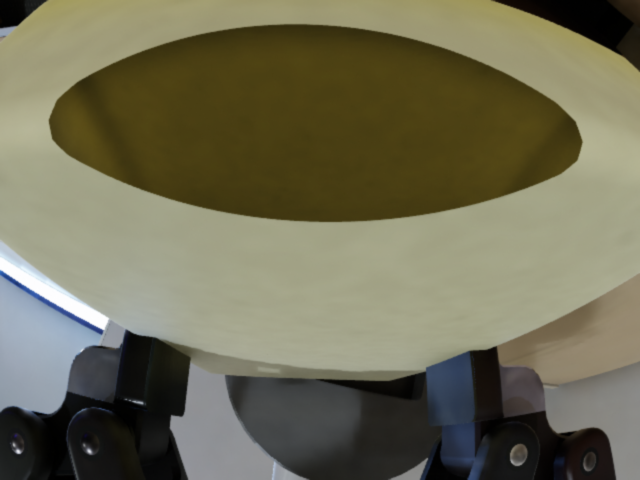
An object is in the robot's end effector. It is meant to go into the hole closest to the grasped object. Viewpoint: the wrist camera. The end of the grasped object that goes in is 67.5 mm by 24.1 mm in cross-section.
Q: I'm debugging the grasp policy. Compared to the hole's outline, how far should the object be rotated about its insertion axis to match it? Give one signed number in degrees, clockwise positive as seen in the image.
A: 13.0°
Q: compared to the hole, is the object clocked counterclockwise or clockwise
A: counterclockwise
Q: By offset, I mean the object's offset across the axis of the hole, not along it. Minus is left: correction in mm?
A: 25.9 mm
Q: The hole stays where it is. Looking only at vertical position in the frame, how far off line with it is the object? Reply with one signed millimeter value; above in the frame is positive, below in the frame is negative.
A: -2.0 mm
